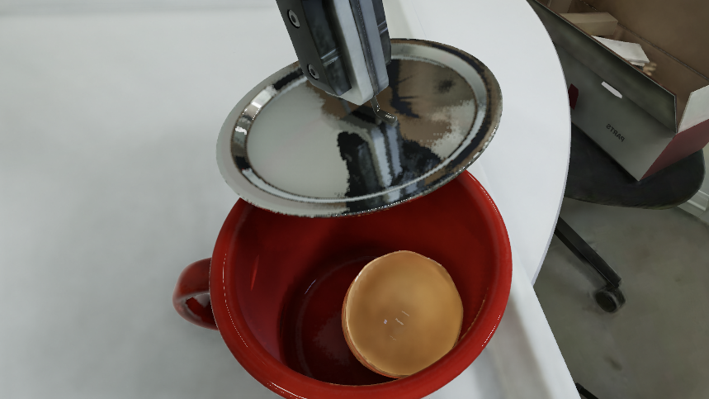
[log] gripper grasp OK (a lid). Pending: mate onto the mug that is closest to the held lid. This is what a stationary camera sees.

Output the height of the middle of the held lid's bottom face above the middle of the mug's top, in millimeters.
12.3 mm
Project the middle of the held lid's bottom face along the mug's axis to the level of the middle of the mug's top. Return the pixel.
(363, 137)
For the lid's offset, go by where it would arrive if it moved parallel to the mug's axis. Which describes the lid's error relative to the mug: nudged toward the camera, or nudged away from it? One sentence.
It's nudged away from the camera.
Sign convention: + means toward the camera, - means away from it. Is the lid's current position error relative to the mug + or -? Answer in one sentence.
The error is -.
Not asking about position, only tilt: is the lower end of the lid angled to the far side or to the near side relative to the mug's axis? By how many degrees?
Near side, 7°
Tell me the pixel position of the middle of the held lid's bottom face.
(362, 114)
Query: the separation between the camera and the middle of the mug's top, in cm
12.3 cm
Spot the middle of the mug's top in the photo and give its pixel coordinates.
(369, 237)
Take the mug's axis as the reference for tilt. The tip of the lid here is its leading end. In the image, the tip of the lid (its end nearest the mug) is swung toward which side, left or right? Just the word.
right
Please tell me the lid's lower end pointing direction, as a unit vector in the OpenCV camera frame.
[0.12, 0.72, 0.68]
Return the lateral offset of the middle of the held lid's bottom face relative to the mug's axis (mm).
44.1 mm
